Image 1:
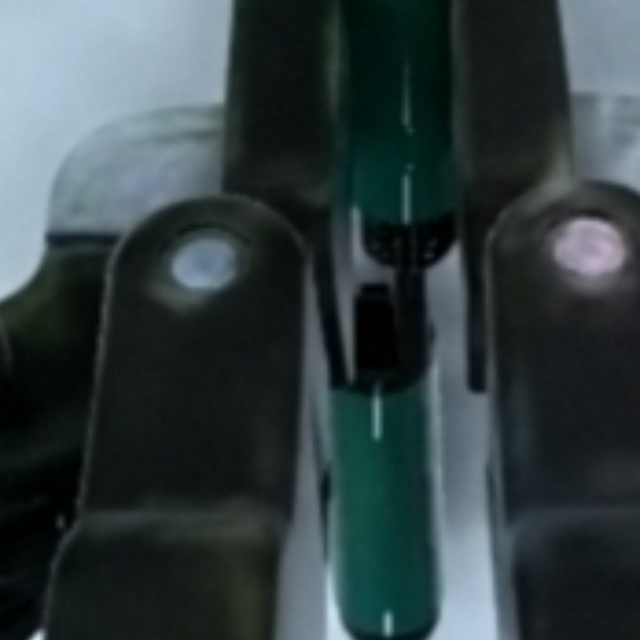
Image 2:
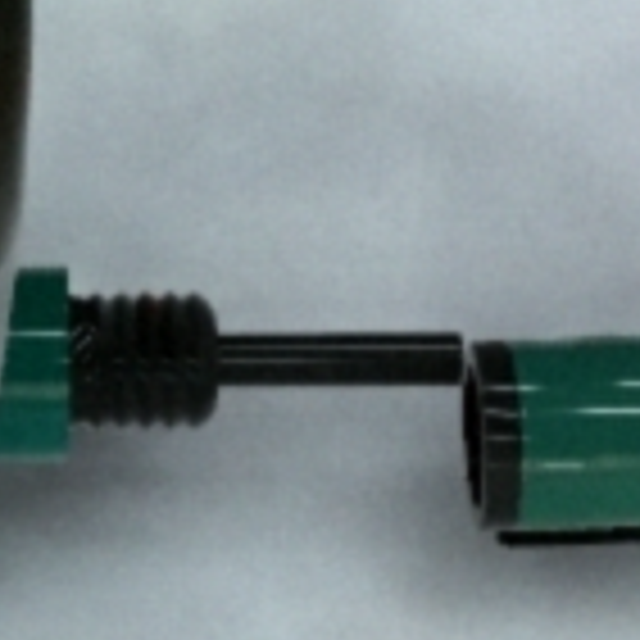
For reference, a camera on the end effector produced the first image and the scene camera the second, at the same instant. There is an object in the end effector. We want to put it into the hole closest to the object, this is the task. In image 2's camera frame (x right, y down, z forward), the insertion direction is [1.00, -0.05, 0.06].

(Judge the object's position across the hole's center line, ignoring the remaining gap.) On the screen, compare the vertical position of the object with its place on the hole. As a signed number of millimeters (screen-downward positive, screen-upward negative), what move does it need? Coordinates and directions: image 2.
+4.6 mm
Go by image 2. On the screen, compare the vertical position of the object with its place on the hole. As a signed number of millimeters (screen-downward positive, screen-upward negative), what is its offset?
-4.6 mm
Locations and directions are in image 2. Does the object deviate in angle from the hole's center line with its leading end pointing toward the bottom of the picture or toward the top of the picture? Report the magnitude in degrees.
2° down
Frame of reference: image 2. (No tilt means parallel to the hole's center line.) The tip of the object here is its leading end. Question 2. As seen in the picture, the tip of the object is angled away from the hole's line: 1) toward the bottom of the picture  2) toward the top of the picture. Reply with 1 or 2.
1
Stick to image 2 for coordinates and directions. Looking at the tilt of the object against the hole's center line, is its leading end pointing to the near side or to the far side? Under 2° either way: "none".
Far side
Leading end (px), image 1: (413, 353)
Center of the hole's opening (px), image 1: (374, 335)
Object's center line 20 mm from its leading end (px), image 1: (406, 199)
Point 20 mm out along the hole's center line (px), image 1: (365, 171)
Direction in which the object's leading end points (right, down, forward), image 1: [0.10, 0.70, 0.71]
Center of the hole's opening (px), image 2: (473, 437)
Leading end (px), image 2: (459, 359)
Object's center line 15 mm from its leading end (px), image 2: (206, 361)
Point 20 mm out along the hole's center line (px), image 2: (134, 454)
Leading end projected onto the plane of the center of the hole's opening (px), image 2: (469, 358)
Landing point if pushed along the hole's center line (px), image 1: (413, 358)
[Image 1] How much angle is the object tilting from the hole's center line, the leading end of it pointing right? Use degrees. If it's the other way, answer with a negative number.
0
